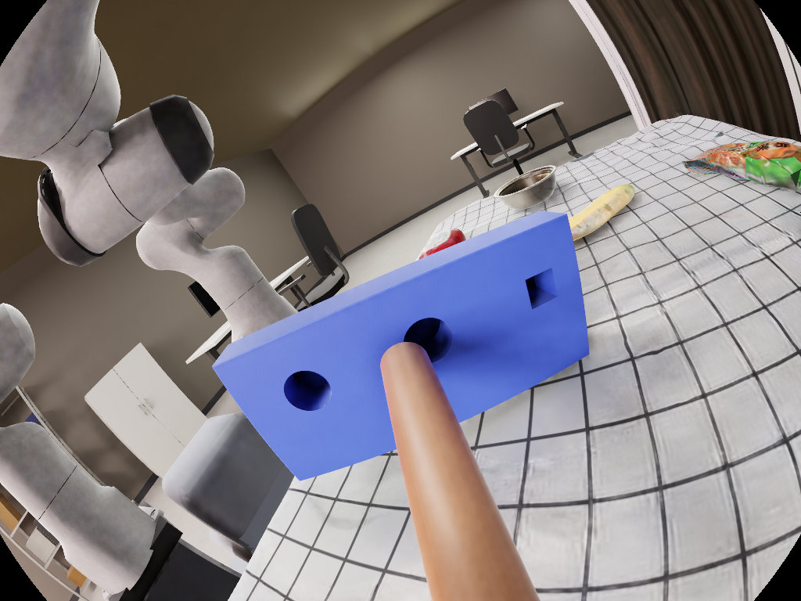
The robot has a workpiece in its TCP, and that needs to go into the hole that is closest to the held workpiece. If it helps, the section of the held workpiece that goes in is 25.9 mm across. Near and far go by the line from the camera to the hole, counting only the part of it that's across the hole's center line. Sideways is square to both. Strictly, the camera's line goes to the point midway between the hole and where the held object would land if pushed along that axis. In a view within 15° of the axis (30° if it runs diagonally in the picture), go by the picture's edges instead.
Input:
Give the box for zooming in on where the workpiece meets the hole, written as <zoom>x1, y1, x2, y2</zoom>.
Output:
<zoom>280, 270, 480, 470</zoom>
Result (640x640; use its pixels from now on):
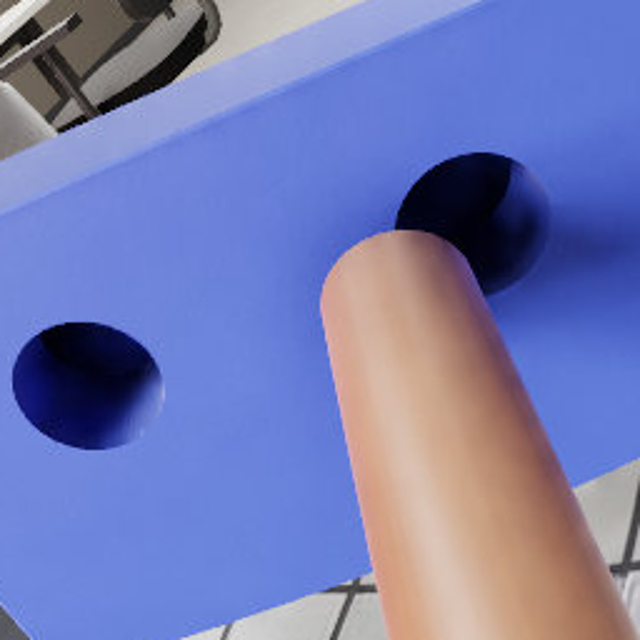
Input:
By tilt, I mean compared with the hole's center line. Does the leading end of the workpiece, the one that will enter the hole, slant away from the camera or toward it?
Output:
toward
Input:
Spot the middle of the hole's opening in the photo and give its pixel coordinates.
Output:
(474, 228)
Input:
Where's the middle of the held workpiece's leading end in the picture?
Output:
(397, 295)
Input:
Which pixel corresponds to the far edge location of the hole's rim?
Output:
(501, 290)
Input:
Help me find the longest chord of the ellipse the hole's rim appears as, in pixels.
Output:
161 px
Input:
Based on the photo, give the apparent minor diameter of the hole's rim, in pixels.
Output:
141 px
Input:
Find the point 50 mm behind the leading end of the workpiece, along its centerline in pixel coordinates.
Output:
(464, 499)
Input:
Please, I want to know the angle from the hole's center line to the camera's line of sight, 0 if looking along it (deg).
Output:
28°
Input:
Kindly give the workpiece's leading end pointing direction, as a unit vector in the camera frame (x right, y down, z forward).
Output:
[-0.16, -0.35, 0.92]
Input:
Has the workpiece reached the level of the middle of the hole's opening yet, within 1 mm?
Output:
no
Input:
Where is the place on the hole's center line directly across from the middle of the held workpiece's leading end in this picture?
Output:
(489, 254)
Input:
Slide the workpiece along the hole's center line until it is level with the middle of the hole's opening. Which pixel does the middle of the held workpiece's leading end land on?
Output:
(387, 266)
